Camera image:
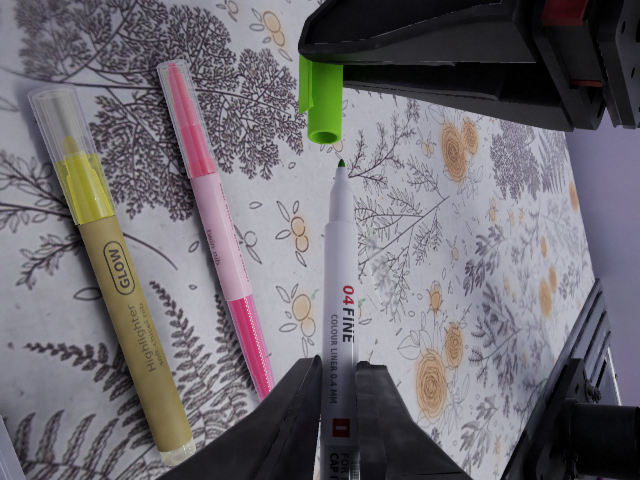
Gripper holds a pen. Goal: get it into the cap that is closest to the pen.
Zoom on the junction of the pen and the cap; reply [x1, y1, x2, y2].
[230, 80, 400, 250]
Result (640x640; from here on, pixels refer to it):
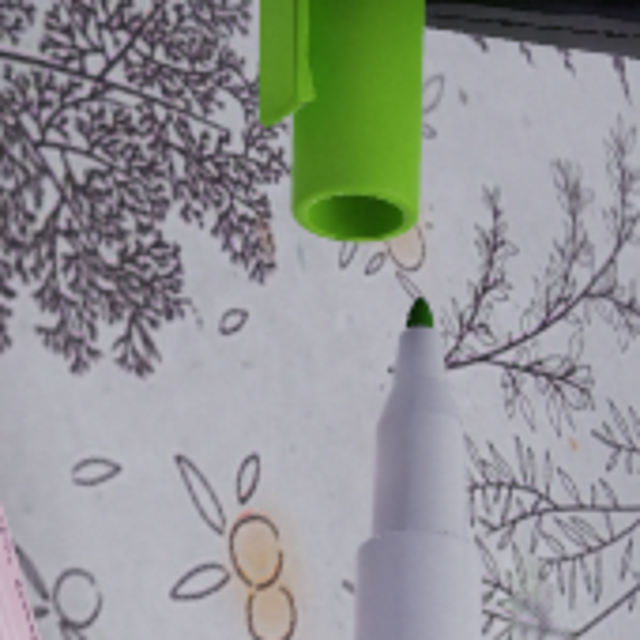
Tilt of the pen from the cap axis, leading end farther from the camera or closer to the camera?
farther
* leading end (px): (420,298)
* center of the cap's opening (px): (355,216)
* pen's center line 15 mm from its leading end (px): (419,457)
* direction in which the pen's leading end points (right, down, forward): [0.02, -0.93, 0.35]
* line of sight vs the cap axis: 66°
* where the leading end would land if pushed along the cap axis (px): (421,218)
